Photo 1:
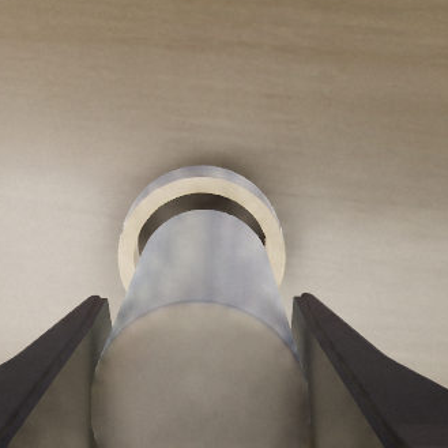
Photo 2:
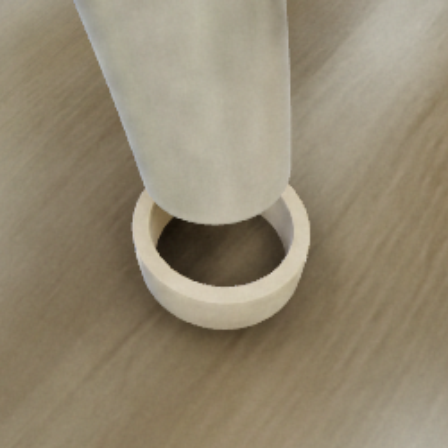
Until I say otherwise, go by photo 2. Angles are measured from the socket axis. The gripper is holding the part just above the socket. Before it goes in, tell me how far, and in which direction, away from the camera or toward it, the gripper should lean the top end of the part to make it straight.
1.8 degrees, toward the camera

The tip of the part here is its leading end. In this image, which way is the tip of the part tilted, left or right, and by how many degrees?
Right, 5.1 degrees

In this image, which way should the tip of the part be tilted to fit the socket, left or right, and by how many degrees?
Left, 5.1 degrees

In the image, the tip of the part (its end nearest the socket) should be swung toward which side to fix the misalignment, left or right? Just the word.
left

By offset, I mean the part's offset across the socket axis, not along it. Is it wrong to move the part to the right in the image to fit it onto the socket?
No

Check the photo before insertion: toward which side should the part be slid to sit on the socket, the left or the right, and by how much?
The right, 1.2 mm

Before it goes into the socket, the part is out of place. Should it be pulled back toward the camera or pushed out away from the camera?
Pulled back

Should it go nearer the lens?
Yes
